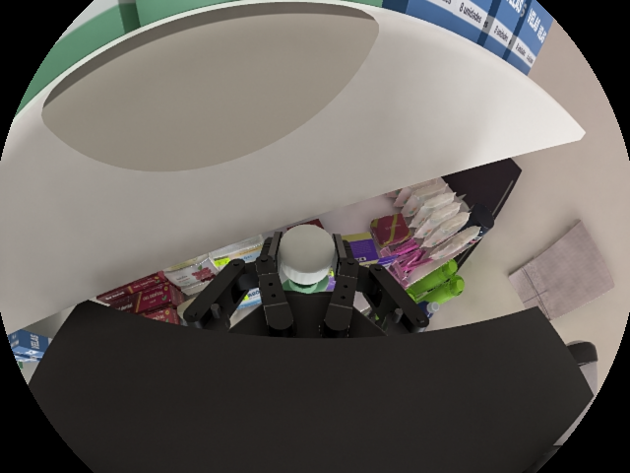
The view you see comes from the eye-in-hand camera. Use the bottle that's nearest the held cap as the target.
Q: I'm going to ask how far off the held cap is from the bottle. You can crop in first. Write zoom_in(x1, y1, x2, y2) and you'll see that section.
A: zoom_in(240, 220, 360, 340)
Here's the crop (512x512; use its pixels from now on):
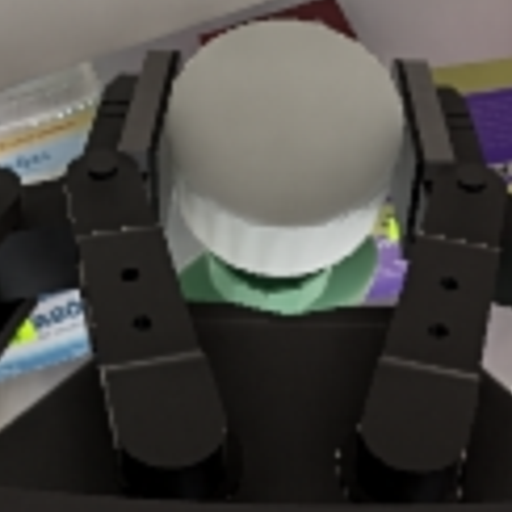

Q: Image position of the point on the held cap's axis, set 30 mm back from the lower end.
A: (287,125)

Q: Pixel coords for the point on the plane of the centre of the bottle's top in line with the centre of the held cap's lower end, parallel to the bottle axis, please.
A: (270,273)

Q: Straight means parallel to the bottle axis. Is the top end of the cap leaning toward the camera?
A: Yes

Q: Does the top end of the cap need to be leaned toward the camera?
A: No

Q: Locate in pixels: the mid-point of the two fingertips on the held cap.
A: (285,108)

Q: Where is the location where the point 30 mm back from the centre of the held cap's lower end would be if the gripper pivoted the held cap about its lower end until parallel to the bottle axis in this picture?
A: (287,115)

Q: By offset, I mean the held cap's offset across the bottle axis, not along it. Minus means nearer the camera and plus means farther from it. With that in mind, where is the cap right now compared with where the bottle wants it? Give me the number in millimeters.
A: -12.5 mm

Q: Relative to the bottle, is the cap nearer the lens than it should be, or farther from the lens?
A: Nearer

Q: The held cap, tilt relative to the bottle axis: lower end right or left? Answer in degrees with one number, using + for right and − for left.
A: 0

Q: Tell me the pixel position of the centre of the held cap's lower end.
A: (280,179)

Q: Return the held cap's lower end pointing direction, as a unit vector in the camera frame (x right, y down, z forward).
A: [-0.08, 0.42, 0.90]

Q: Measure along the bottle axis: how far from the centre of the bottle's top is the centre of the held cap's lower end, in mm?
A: Can't tell exactly at this size: probably 46 to 73 mm. A closer look would settle it.

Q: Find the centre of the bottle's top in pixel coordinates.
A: (272,230)

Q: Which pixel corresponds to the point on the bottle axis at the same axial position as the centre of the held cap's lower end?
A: (283,124)
